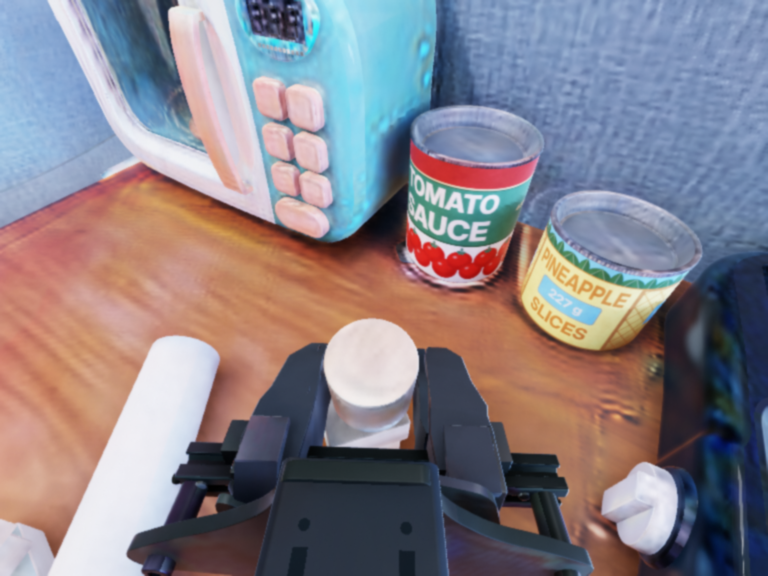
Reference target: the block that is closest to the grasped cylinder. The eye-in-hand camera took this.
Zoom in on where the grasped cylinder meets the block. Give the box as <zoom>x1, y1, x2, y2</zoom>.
<zoom>300, 310, 520, 530</zoom>
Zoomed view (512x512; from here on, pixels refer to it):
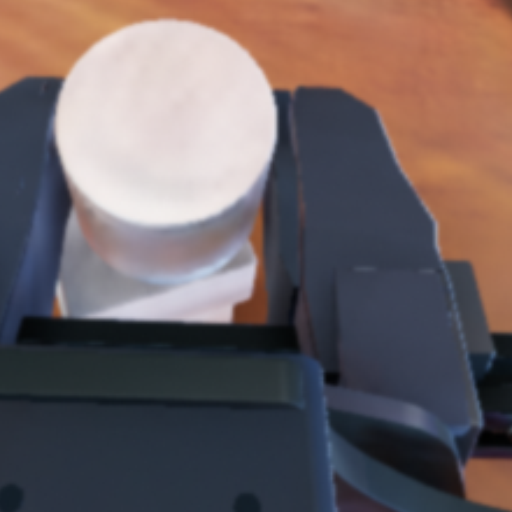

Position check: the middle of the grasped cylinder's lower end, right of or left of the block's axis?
right

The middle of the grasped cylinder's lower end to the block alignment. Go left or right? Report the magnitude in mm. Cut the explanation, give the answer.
left, 4.5 mm

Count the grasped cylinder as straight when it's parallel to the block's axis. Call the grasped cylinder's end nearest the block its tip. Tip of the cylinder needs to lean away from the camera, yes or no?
No

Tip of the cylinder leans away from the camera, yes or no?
Yes

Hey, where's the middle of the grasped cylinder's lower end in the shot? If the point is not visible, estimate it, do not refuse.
(167, 189)

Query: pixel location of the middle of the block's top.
(140, 209)

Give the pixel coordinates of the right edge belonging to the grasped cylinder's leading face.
(259, 185)

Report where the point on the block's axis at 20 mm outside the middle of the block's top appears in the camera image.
(138, 147)

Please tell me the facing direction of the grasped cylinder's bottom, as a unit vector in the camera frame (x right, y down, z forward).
[-0.02, 0.56, 0.83]

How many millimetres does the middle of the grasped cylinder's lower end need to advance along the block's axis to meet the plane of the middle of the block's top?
7.3 mm

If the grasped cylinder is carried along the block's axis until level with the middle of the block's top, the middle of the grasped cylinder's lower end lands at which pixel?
(167, 210)

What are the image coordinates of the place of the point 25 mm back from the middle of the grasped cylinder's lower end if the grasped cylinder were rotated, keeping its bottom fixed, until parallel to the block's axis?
(167, 104)
